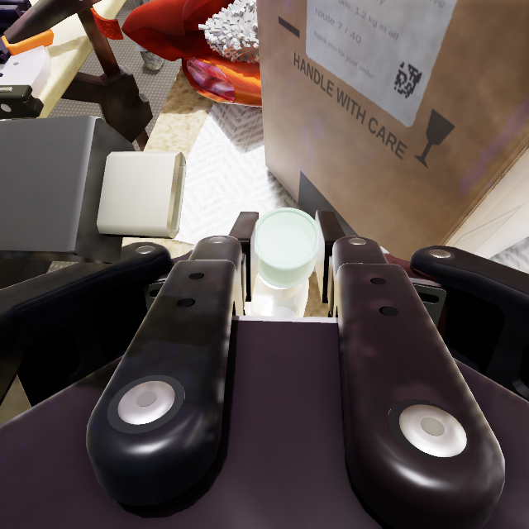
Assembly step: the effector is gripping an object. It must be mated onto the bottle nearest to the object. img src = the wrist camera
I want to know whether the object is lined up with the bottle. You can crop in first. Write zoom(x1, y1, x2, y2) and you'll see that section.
zoom(240, 220, 340, 320)
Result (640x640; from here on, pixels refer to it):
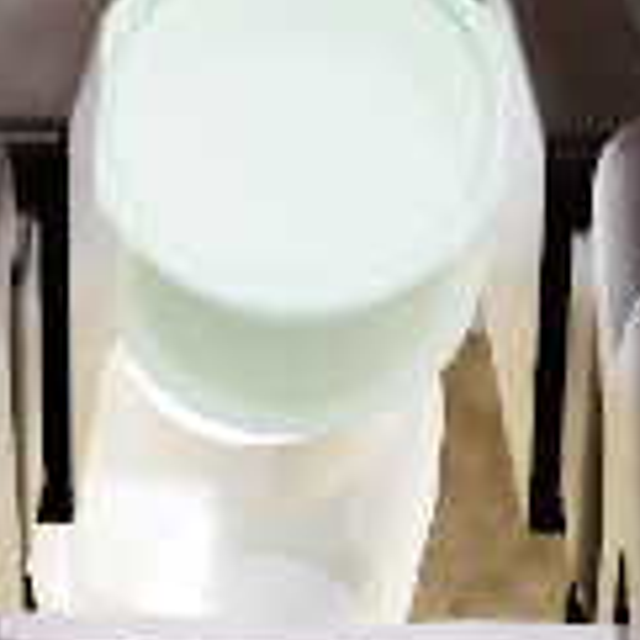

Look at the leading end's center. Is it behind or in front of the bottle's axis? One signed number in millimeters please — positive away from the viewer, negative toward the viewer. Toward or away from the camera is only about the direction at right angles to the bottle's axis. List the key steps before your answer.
Leading end at [289, 259], bottle at [257, 316]
Gap along the axis ≈ 8.0 mm
Pushed straight on, it lands at [287, 314]
Its miss has a component of 3.1 px away from the viewer
Scale that way ≈ 13.23 px/mm
Offset = 3.1 / 13.23 = 0.2 mm
Answer: 0.2

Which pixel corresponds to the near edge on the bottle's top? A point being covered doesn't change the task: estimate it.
[252, 448]

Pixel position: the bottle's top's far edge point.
[262, 193]

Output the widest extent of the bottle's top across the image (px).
283 px

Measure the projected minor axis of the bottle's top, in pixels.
251 px

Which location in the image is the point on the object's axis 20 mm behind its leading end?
[296, 110]

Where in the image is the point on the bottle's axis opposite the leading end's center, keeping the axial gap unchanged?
[258, 262]
